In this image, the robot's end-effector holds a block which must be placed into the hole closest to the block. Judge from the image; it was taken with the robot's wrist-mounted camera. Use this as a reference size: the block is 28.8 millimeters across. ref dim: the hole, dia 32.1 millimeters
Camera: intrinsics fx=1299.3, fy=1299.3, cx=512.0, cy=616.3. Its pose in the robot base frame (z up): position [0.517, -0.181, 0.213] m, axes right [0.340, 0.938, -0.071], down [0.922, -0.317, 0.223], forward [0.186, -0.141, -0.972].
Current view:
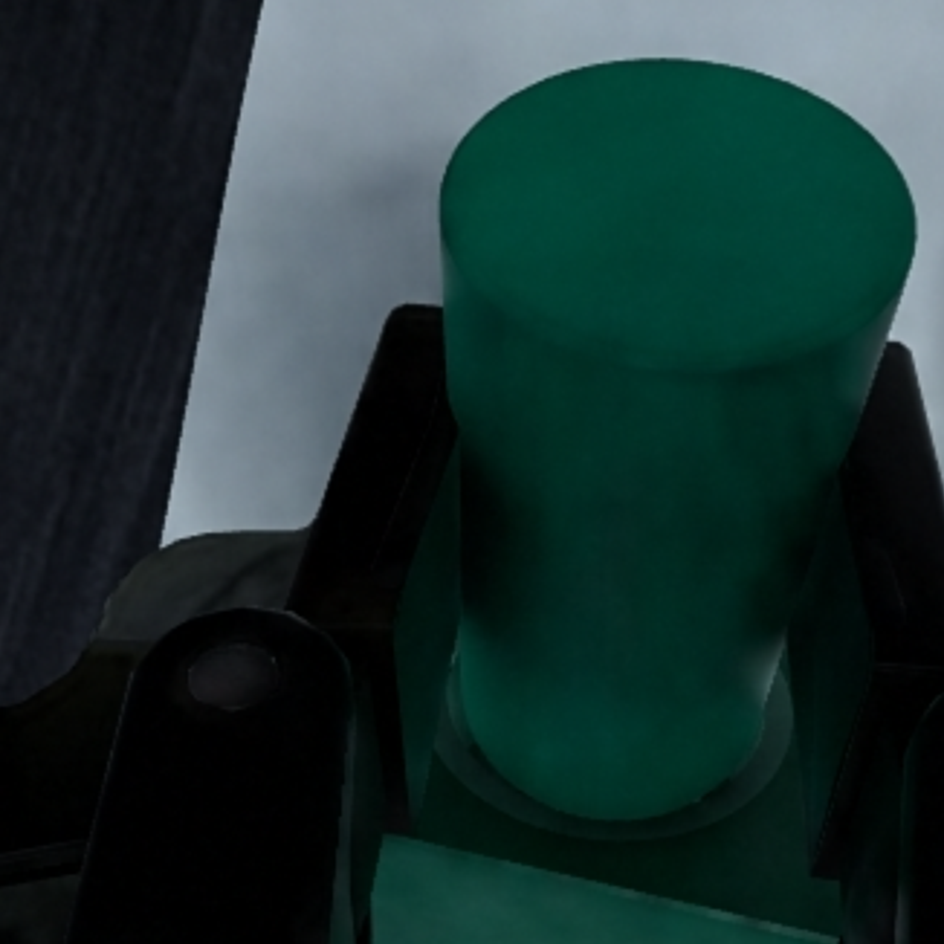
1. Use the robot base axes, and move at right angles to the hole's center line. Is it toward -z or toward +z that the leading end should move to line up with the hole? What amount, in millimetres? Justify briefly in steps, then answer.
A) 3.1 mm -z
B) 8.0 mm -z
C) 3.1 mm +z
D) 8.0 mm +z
Move to the right ≈ -0.4 mm, along [0.43, 0.90, 0.03]
Move further from the camera ≈ 3.5 mm, along [-0.43, 0.23, -0.87]
z: -0.4 × 0.03 + 3.5 × -0.87 = -3.1 mm
Final answer: A
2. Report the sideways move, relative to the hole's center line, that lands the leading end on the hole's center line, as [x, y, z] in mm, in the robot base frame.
[-1.6, 0.5, -3.0]
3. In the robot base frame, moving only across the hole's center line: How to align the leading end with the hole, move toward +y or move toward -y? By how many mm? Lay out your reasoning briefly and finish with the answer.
Move to the right ≈ -0.4 mm, along [0.43, 0.90, 0.03]
Move further from the camera ≈ 3.5 mm, along [-0.43, 0.23, -0.87]
y: -0.4 × 0.9 + 3.5 × 0.23 = 0.4 mm
Final answer: +y, 0.4 mm
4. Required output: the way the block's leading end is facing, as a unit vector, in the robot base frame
[0.67, -0.30, -0.68]
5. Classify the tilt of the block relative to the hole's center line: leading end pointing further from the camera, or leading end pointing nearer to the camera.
Further
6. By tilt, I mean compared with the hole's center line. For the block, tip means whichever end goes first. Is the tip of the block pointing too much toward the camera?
No
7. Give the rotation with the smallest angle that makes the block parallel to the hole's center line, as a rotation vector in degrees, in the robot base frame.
[-6, -13, 0]
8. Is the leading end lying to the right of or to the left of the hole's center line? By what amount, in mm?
Right, 0.4 mm
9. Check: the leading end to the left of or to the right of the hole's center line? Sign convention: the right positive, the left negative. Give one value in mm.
+0.4
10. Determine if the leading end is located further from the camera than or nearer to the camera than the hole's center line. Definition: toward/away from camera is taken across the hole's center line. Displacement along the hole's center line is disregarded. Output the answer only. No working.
Nearer
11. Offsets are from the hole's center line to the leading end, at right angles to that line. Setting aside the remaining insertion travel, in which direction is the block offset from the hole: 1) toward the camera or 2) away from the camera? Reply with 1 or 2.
1
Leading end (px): (610, 686)
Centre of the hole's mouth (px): (605, 692)
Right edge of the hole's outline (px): (765, 711)
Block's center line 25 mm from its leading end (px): (631, 528)
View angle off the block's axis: 31 degrees
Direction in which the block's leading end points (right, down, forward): [-0.01, 0.56, 0.83]
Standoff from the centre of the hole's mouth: 4.3 mm
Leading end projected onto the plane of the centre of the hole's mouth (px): (606, 717)
